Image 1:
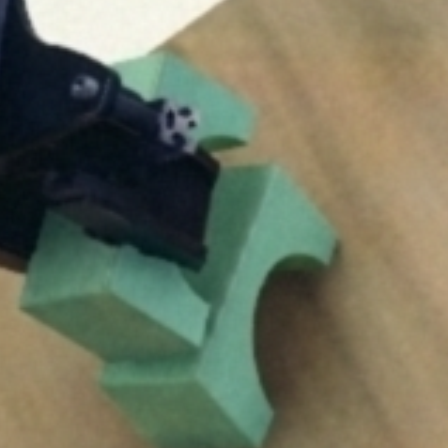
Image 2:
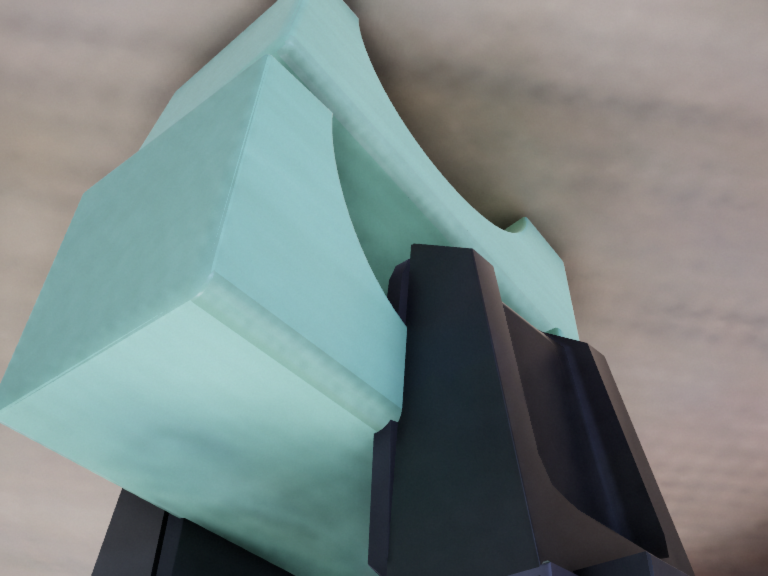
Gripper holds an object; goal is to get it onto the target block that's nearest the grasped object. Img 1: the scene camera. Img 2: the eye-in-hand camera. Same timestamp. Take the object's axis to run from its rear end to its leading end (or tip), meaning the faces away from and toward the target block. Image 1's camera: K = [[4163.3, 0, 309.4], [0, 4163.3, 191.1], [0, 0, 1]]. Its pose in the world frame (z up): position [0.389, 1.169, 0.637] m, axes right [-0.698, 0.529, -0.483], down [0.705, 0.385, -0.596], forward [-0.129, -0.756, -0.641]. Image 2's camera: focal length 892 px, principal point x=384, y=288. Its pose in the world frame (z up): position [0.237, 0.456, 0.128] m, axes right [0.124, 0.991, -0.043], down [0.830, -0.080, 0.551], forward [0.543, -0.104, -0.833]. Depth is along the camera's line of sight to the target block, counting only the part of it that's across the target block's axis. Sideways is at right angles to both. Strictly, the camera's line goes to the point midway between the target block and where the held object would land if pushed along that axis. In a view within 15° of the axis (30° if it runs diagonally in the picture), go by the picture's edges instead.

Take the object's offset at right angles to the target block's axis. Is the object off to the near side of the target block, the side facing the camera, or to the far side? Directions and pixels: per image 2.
near
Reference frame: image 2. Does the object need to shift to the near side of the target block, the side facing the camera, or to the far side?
far
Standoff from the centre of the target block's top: 8 mm
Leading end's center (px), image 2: x=364, y=287
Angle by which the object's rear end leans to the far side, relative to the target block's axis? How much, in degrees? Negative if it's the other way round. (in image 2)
14
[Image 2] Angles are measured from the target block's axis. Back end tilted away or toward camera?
away
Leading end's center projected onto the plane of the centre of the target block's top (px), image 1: x=201, y=257
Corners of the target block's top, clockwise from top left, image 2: x=114, y=184, x=284, y=36, x=589, y=374, x=425, y=467
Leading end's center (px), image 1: x=184, y=236
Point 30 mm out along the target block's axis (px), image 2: x=348, y=444
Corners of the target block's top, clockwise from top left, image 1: x=175, y=167, x=277, y=159, x=194, y=378, x=90, y=383
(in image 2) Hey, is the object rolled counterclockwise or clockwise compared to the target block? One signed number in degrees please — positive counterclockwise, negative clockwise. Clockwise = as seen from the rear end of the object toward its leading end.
0
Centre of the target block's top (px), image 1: x=184, y=270
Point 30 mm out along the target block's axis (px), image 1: x=117, y=192
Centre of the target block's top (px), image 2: x=365, y=284
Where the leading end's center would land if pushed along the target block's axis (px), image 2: x=368, y=252
